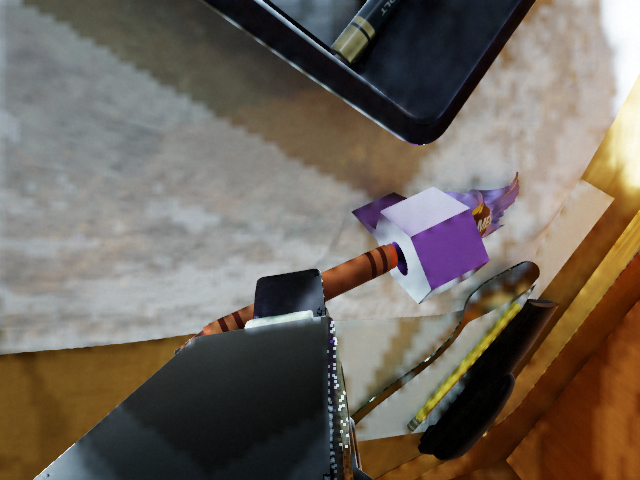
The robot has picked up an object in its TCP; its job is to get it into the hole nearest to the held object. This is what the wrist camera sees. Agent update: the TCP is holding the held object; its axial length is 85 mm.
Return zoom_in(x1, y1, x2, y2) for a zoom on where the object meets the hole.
zoom_in(300, 190, 440, 330)
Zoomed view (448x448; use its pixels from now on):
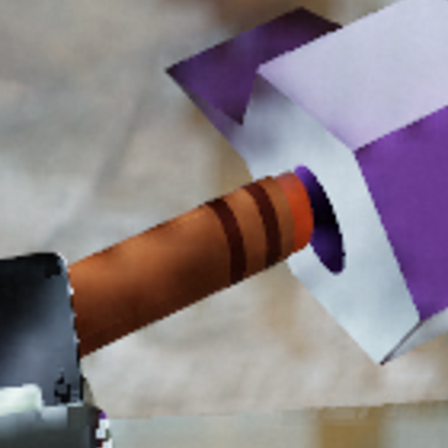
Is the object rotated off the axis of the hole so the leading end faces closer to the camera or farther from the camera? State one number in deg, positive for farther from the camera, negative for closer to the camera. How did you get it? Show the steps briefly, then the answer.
Leading end at (297, 208)
20 mm back along its center line: (156, 274)
If it were straight, that would be at (153, 279)
The difference has a component of 3.9 px closer to the camera
At about 1.6 px/mm, that's 3.9 / 1.6 = 2.4 mm
Its rear end leans asin(2.4 / 20) = 7° that way, so its leading end points farther from the camera
Answer: +7
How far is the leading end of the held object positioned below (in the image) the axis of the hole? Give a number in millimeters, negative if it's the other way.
-2.5
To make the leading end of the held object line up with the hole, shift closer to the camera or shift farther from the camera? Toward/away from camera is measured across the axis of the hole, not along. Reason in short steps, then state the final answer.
Leading end at (297, 208), hole at (318, 220)
Gap along the axis ≈ 5.8 mm
Pushed straight in, it lands at (338, 188)
Its miss has a component of 32.9 px closer to the camera
Scale that way ≈ 2.77 px/mm
Offset = 32.9 / 2.77 = 11.9 mm
Answer: farther
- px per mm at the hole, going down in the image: 7.6
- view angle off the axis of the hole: 70°
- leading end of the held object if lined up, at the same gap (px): (280, 239)
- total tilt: 7°
